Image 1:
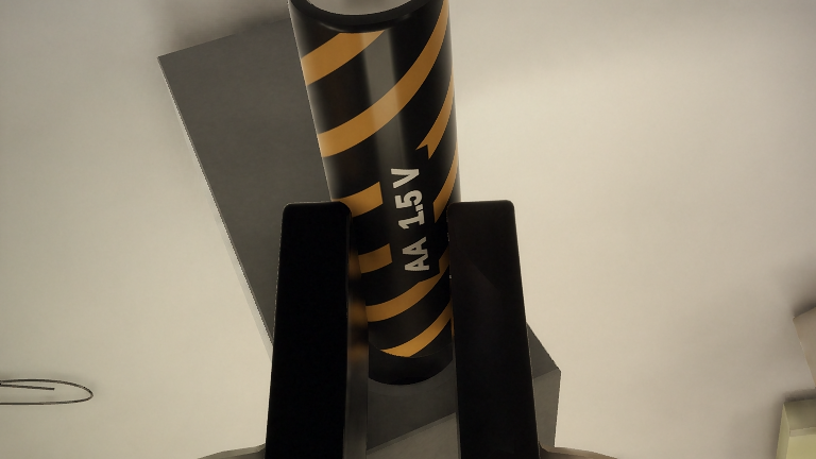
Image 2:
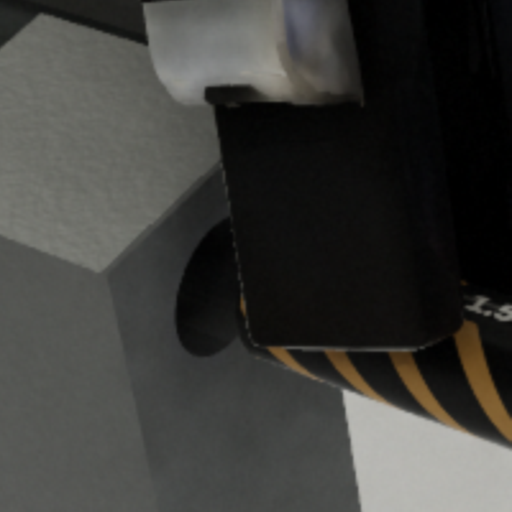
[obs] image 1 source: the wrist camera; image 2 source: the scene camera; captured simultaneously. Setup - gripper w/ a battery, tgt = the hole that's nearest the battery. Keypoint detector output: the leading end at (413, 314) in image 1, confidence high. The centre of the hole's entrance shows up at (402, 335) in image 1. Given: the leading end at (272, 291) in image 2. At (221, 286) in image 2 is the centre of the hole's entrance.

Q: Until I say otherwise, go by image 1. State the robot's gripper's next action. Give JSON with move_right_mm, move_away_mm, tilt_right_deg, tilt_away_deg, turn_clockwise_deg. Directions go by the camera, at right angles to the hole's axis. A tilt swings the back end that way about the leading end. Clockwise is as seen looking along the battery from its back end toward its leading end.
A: {"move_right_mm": -1.8, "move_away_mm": 2.7, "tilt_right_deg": 1, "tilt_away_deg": 1, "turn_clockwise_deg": 0}
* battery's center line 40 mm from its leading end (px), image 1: (377, 60)
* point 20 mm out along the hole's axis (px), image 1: (388, 236)
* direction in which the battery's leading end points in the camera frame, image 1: [0.09, 0.68, 0.73]
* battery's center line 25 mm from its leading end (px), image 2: (483, 363)
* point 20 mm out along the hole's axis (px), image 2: (380, 344)
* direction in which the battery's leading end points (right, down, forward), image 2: [-0.70, -0.28, 0.66]
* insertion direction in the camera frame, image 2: [-0.69, -0.29, 0.66]
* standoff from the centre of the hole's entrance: 7.7 mm
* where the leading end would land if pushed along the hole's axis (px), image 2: (212, 269)
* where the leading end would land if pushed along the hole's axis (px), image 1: (417, 349)
